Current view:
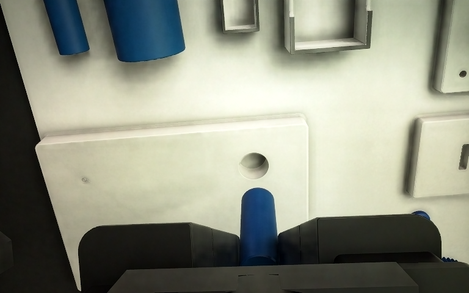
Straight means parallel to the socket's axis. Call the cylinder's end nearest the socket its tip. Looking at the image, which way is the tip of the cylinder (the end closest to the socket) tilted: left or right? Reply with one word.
right
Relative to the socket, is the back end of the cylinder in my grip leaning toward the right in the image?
No
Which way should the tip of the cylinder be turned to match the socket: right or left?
Left
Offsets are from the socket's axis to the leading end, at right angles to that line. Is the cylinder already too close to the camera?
No
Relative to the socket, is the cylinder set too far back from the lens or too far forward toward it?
Too far back from the lens, 2.0 mm.
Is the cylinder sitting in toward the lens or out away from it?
out
